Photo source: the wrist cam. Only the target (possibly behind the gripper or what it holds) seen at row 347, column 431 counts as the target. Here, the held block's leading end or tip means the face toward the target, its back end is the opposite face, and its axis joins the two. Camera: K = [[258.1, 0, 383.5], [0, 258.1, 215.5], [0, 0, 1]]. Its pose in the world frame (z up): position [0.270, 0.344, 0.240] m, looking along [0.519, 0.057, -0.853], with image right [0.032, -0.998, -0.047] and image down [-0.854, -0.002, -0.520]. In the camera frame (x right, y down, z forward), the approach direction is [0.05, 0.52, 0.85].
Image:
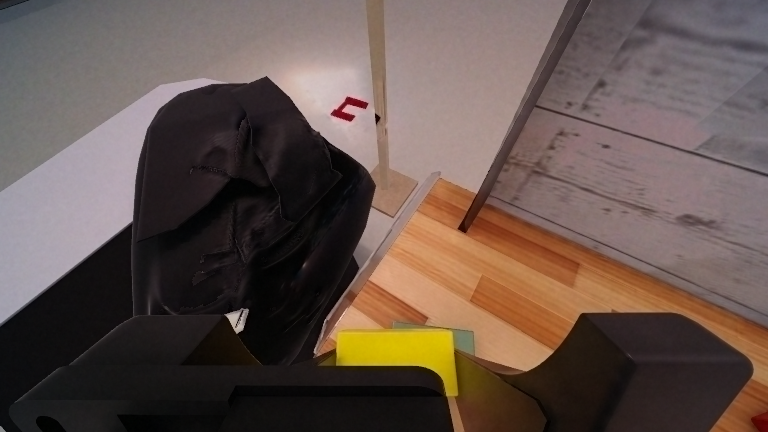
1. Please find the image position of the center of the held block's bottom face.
(394, 355)

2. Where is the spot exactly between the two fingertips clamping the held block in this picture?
(393, 353)

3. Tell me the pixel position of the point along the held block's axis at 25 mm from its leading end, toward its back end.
(395, 361)

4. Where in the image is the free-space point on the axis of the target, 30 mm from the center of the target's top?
(437, 343)

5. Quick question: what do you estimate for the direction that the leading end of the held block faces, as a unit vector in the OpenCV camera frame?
[0.02, 0.37, 0.93]

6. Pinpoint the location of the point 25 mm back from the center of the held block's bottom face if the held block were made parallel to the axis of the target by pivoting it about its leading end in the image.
(393, 352)

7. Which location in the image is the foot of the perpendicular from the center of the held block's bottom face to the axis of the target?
(438, 343)

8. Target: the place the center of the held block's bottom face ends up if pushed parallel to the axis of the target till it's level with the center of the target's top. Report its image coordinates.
(395, 357)

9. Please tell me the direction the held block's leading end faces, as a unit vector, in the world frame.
[0.17, 0.03, -0.99]

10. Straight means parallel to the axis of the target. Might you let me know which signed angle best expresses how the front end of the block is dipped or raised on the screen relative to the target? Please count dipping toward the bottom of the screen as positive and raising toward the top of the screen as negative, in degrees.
-10°

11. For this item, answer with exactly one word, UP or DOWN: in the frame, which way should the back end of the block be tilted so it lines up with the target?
UP

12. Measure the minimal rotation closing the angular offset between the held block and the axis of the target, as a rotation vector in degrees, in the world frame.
[-2, 10, 0]

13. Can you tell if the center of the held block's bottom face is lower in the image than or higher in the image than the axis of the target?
lower

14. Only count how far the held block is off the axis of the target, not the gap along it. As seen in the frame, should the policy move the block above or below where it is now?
Above

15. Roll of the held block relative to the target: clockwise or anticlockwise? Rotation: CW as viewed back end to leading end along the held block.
anticlockwise

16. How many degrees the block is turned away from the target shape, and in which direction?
7° counterclockwise

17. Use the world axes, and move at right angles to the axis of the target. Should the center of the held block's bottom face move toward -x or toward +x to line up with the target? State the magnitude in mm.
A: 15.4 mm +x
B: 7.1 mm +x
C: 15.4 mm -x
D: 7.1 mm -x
B

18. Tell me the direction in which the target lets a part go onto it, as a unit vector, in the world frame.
[0.00, 0.00, -1.00]

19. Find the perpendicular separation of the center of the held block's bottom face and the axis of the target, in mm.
27.3 mm
